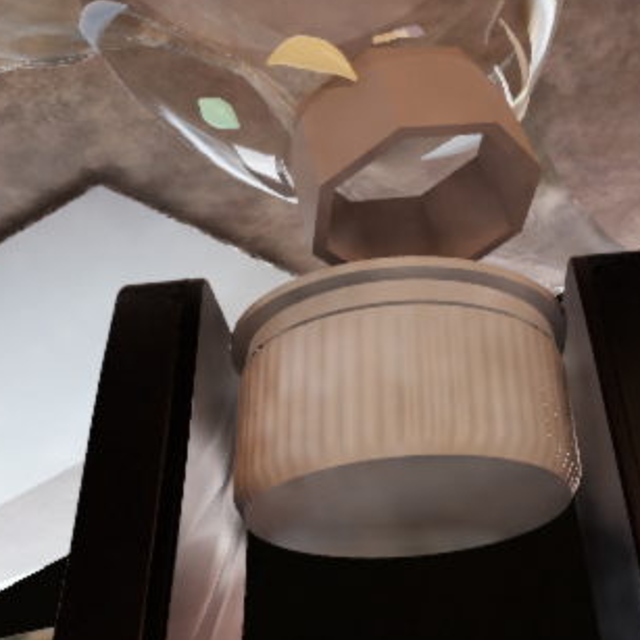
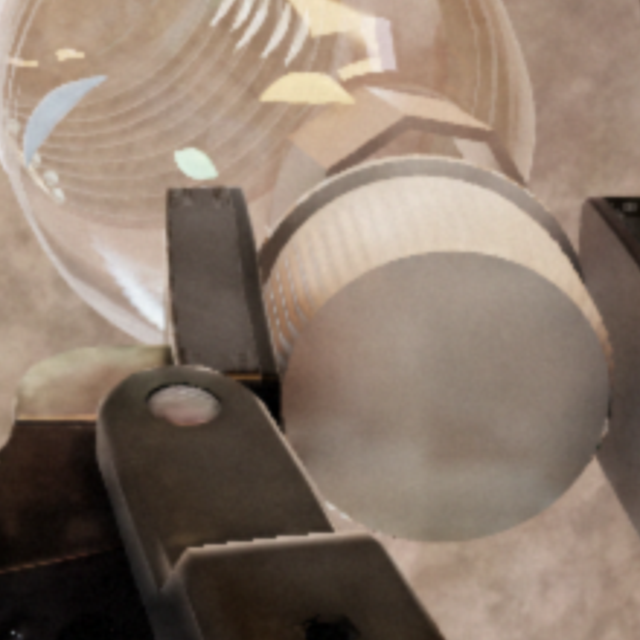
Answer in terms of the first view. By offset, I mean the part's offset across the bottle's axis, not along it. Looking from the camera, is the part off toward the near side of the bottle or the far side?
Far side
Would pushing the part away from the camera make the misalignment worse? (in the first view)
Yes
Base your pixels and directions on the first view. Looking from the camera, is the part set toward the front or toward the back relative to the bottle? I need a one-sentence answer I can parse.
It is set toward the back.
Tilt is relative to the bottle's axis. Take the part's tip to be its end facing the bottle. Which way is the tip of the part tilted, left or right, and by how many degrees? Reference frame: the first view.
Right, 13.5 degrees
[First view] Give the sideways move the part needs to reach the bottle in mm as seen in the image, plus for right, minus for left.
+7 mm
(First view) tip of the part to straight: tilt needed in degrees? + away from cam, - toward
+4.3°
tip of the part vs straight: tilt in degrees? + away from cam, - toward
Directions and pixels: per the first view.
-4.3°
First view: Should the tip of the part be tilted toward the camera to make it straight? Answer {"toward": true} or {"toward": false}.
{"toward": false}
